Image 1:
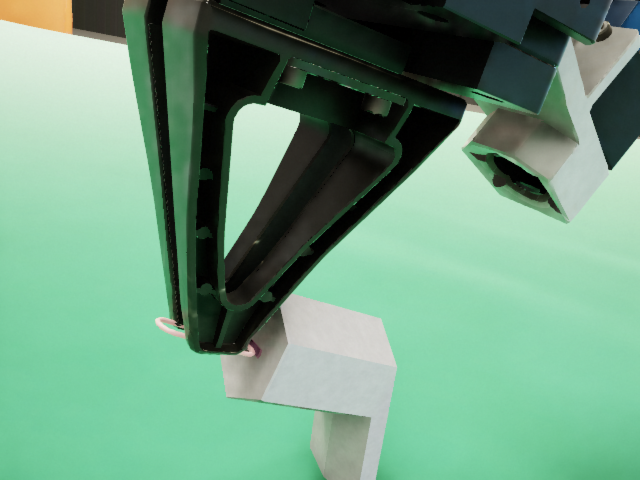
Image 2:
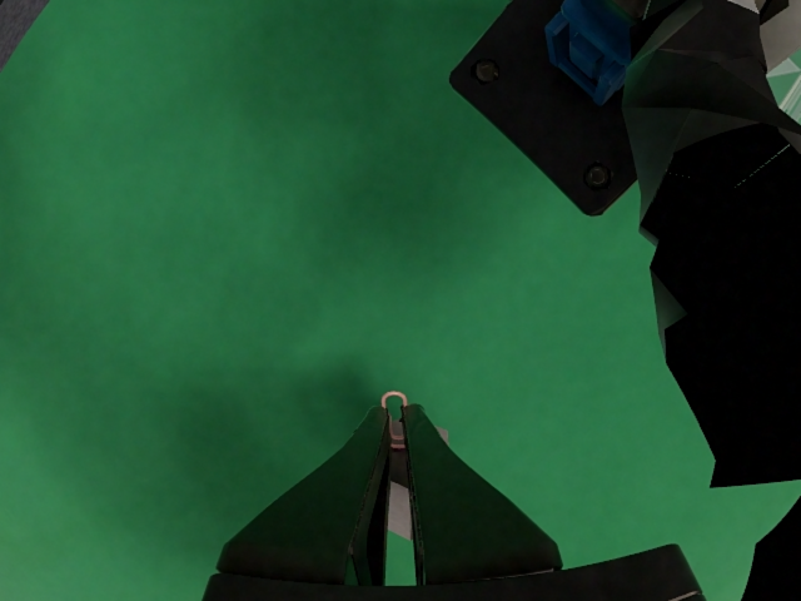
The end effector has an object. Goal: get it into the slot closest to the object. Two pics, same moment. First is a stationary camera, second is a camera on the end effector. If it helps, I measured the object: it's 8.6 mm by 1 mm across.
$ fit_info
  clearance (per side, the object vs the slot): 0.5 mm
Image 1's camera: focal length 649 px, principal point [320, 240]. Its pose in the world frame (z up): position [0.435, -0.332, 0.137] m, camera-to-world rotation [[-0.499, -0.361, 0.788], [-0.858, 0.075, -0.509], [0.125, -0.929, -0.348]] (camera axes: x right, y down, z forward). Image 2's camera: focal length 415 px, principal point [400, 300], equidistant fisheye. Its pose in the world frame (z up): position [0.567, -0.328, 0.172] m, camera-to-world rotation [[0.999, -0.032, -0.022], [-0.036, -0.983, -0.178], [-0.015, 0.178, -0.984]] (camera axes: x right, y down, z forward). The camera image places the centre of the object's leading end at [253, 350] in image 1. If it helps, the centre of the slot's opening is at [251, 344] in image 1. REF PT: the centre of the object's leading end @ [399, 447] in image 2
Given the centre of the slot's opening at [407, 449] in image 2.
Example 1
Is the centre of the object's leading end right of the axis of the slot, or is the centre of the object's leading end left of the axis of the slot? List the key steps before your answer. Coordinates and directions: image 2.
Leading end at [399, 447], slot at [407, 449]
Gap along the axis ≈ 0.4 mm
Pushed straight in, it lands at [399, 448]
Its miss has a component of 7.8 px left
Scale that way ≈ 3.03 px/mm
Offset = 7.8 / 3.03 = 2.6 mm
Final answer: Left
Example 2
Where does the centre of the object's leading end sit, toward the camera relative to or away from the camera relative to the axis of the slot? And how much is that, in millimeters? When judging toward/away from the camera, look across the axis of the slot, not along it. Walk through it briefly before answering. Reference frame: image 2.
Image 2: leading end at [399, 447], slot at [407, 449]
Image 1: leading end at [253, 350], slot at [251, 344]
Let g be the gap along the axis, d the offset away from image 2's camera, and s the offset to the right in image 2
s ≈ -2.6 mm
In image 2 it looks 0.6 mm out along the axis: 0.61 g + 0.79 d + 0.01 s = 0.6
In image 1 it looks 1.4 mm across the axis (down is positive): 0.94 d - 0.35 s = 1.4
Solving: g = 0.4 mm, d = 0.5 mm
Final answer: Away, 0.5 mm
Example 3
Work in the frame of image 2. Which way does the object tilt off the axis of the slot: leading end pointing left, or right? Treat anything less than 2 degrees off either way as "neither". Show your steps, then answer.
Leading end at [399, 447]
20 mm back along its center line: [396, 410]
If it were straight, that would be at [396, 406]
The difference has a component of 0.0 px left
At about 3.39 px/mm, that's 0.0 / 3.39 = 0.0 mm
Its tail end leans asin(0.0 / 20) = 0° that way
Final answer: neither
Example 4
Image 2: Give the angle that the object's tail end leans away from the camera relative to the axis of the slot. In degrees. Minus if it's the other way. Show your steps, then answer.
If it were straight, the object would be seen about 38° from end-on
It's seen about 34° from end-on
Its tail end leans 38 - 34 = 4° toward the camera, so its leading end points away from the camera
Final answer: -4
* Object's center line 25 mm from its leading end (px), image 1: [168, 325]
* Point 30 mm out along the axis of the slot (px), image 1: [143, 321]
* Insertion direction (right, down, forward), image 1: [0.75, 0.27, 0.60]
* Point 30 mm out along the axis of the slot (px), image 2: [404, 383]
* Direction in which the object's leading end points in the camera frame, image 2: [0.04, 0.81, 0.59]
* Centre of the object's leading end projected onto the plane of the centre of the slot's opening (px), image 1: [254, 350]
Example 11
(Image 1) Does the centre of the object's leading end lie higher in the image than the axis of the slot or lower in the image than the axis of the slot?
Lower
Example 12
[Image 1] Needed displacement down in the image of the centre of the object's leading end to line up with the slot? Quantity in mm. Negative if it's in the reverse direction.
-1.4
